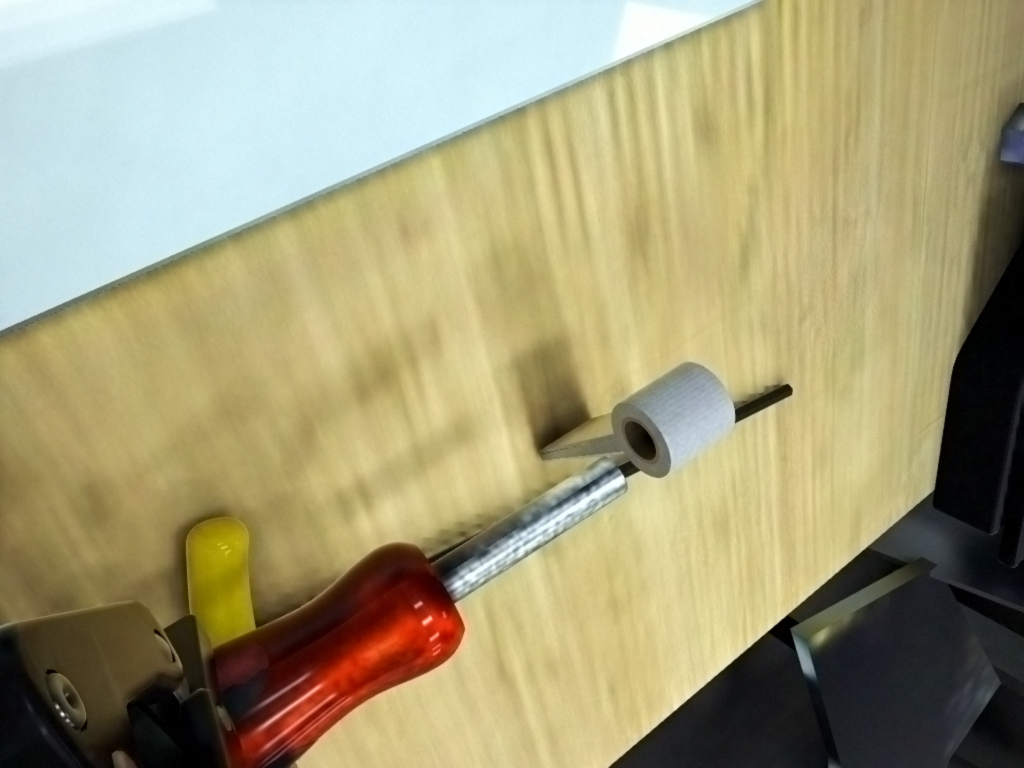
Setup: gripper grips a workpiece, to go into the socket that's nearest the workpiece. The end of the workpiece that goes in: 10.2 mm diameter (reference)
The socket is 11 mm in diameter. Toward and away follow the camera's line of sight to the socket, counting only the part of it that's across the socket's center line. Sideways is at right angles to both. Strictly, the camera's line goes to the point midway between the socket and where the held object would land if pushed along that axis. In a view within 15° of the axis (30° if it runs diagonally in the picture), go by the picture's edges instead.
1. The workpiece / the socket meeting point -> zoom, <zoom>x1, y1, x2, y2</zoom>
<zoom>490, 350, 710, 570</zoom>
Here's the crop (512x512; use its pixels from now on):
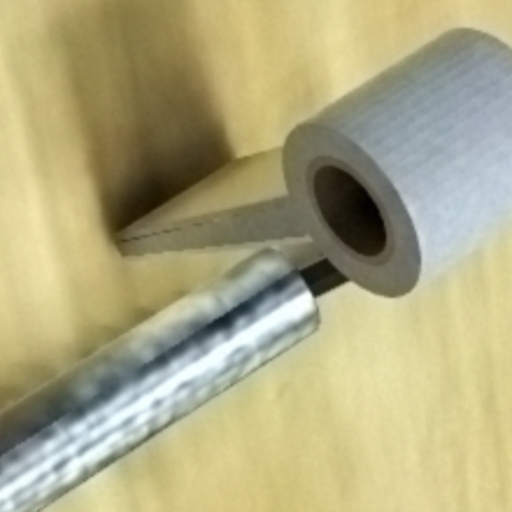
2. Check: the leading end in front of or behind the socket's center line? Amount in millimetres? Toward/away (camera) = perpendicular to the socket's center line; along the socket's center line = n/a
0 mm
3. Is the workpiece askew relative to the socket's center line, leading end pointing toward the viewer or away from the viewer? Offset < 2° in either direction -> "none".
toward
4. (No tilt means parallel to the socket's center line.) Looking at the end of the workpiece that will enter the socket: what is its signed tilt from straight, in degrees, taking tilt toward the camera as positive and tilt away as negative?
7°
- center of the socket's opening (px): (349, 211)
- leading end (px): (290, 288)
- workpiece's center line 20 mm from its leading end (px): (132, 388)
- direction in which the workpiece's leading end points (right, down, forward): [0.83, -0.47, 0.29]
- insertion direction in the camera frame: [0.79, -0.45, 0.41]
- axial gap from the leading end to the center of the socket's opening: 11 mm
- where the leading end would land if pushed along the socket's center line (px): (367, 236)
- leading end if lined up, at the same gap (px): (272, 262)
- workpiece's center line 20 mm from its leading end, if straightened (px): (141, 388)
